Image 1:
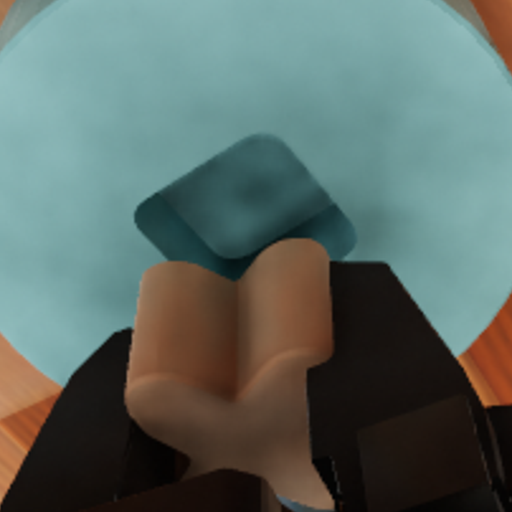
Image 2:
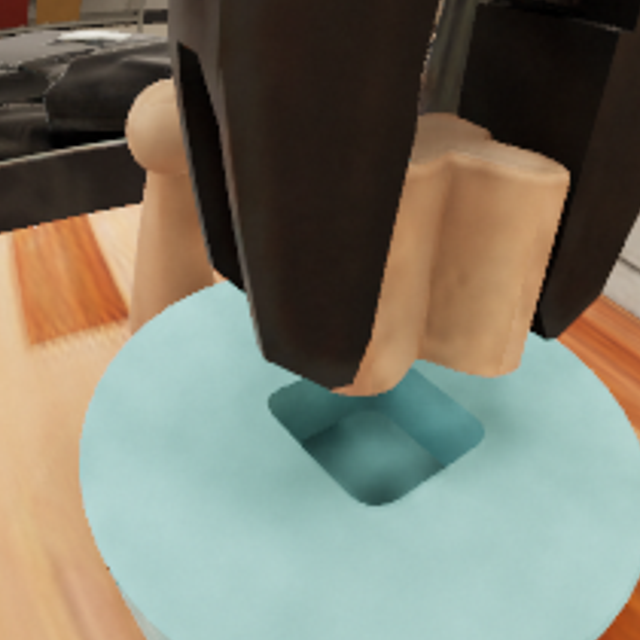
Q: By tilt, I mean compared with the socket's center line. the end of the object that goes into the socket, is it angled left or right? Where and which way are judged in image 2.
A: right
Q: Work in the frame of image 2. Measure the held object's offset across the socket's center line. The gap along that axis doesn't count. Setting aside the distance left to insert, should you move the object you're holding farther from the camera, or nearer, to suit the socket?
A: Farther
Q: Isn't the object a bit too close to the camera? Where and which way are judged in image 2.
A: Yes
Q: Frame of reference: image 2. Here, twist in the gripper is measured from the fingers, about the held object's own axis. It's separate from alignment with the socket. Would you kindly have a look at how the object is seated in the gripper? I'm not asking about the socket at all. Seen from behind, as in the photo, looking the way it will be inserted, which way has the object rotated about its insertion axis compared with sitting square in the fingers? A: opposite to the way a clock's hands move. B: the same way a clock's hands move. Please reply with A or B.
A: B
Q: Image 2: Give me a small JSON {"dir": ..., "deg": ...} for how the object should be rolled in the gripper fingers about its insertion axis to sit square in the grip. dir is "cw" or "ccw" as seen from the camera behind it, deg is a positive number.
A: {"dir": "ccw", "deg": 10}
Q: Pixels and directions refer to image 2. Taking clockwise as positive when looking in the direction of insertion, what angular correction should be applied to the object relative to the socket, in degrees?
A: -23°
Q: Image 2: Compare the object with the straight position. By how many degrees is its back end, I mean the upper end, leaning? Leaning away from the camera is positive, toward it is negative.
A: +4°
